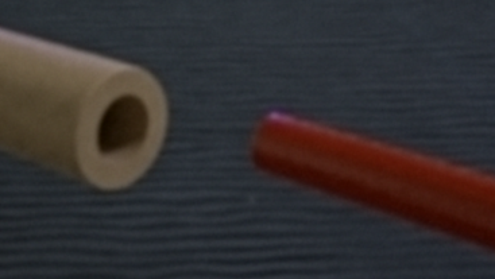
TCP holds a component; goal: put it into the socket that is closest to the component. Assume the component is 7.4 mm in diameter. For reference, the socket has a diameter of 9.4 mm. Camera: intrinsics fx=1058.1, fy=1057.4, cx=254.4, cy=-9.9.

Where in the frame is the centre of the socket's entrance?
[123, 128]

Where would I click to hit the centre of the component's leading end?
[270, 143]

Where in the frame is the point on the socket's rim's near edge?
[99, 121]

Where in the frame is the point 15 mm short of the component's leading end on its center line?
[372, 175]

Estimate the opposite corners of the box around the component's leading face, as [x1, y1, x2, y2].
[250, 113, 289, 172]

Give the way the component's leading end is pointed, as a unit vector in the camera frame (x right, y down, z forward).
[-0.77, -0.16, 0.62]

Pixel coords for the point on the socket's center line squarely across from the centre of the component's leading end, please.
[243, 169]

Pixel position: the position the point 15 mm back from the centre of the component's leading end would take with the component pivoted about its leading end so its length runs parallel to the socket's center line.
[372, 174]

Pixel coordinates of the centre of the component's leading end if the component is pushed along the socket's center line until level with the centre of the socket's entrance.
[150, 106]

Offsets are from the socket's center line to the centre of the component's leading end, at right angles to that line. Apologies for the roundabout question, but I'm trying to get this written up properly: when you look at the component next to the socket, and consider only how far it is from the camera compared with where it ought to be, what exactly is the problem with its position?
It's too far from the camera

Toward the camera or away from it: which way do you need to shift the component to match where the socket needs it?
Toward

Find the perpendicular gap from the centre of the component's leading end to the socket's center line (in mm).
5.3 mm
